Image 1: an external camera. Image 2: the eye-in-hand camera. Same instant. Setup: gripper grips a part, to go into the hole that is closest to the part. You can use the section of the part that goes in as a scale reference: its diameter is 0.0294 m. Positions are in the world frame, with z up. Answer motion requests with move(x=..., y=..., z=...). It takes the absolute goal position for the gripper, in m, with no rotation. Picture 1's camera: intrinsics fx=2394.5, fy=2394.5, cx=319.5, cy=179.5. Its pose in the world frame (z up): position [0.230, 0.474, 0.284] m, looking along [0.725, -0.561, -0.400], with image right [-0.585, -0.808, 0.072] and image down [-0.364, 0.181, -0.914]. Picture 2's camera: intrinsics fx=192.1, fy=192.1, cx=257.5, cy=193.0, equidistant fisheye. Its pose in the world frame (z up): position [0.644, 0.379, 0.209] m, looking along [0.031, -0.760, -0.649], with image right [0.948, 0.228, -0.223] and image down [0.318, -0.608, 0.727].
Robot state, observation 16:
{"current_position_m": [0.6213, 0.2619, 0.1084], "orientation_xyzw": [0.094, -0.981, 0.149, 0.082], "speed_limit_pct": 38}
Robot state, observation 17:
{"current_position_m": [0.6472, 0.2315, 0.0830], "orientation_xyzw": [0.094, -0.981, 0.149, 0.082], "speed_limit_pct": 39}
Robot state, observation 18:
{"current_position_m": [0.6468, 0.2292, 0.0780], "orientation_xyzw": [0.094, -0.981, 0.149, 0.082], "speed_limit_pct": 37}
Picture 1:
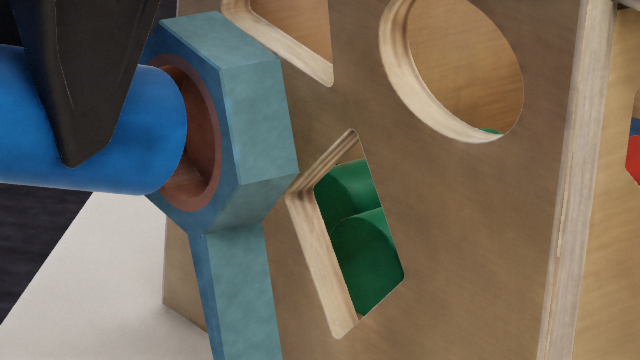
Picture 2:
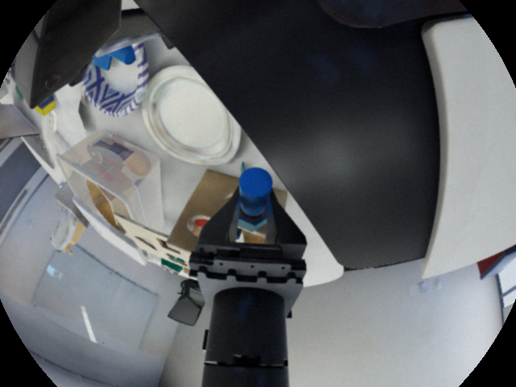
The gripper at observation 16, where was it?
[0.6213, 0.2619, 0.1084]
